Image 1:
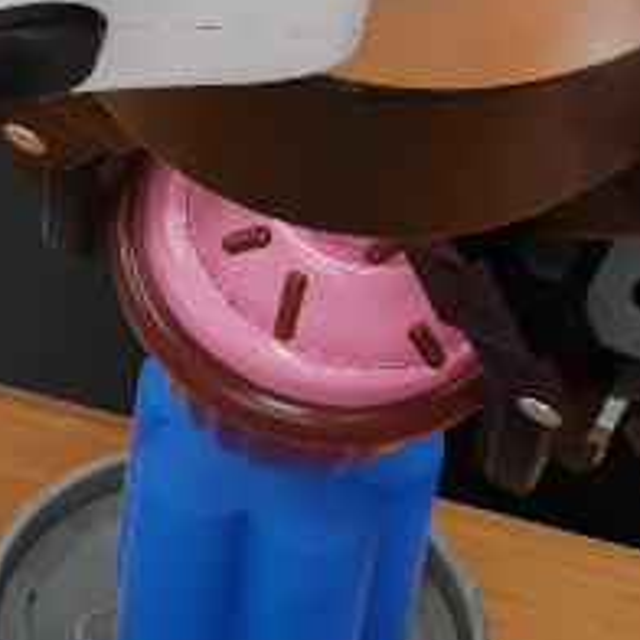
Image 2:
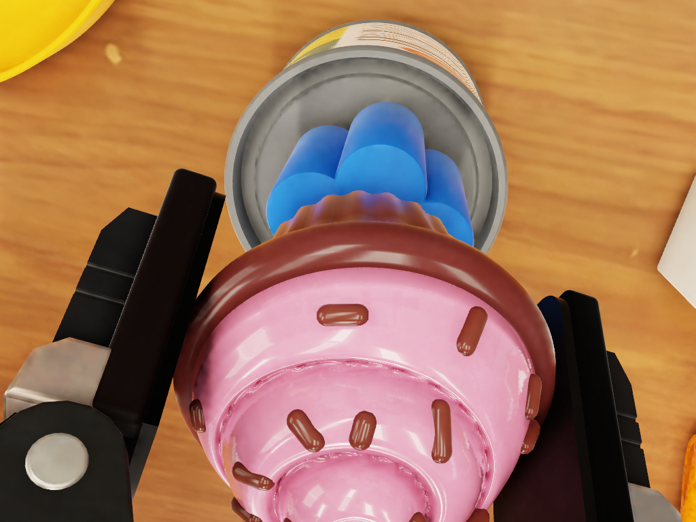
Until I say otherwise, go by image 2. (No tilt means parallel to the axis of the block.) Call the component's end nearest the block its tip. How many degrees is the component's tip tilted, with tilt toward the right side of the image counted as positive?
-5.2°
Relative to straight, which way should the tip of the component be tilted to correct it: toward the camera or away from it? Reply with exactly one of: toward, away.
away
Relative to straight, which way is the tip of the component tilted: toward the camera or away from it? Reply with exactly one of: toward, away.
toward
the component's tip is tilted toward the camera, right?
yes
